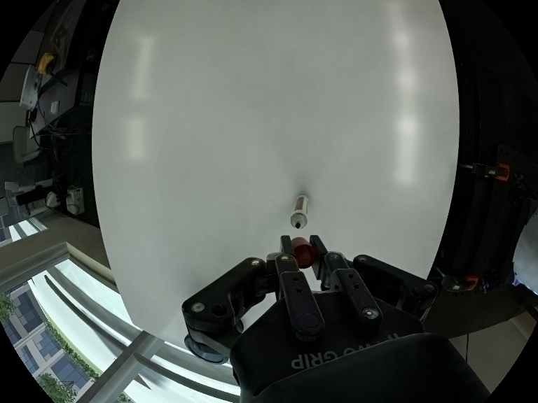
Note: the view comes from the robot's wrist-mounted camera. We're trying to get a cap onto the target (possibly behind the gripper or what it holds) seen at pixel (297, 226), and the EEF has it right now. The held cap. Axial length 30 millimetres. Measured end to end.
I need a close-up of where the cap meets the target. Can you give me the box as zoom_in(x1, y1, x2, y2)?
zoom_in(240, 190, 340, 290)
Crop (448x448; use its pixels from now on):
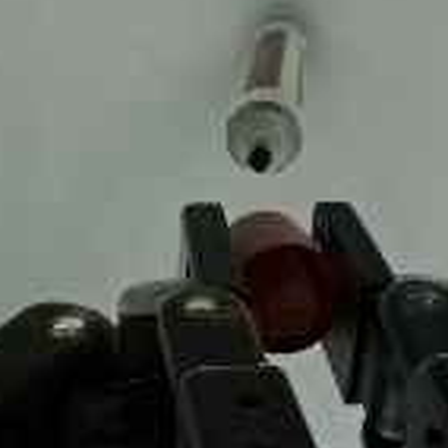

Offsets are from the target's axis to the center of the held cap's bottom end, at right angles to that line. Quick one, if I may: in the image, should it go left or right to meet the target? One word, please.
left

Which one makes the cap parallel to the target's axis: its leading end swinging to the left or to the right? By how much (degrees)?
Right, 11°

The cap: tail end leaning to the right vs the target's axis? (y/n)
Yes

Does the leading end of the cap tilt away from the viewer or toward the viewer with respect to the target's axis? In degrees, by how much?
Away, 11°

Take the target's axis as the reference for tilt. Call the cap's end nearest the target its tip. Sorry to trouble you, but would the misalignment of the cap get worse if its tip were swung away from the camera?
Yes

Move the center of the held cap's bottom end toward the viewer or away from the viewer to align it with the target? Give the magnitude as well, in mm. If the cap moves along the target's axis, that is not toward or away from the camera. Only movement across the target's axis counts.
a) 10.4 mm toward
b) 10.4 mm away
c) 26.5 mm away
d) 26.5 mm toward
a

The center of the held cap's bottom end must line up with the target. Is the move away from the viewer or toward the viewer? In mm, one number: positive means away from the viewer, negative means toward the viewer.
-10.4

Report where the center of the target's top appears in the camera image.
(258,164)

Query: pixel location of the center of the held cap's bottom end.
(262,255)

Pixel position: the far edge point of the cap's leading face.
(256,300)

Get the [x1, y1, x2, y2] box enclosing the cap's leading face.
[215, 210, 309, 300]

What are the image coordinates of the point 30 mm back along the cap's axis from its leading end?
(290,309)

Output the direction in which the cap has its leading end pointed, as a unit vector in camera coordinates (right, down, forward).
[-0.01, -0.07, 1.00]

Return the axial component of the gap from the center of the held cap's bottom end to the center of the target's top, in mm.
21.6 mm

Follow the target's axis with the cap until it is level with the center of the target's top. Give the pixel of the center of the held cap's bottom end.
(269,211)

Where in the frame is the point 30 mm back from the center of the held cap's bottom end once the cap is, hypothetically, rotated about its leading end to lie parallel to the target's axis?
(250,336)

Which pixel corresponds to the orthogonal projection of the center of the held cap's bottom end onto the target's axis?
(251,203)
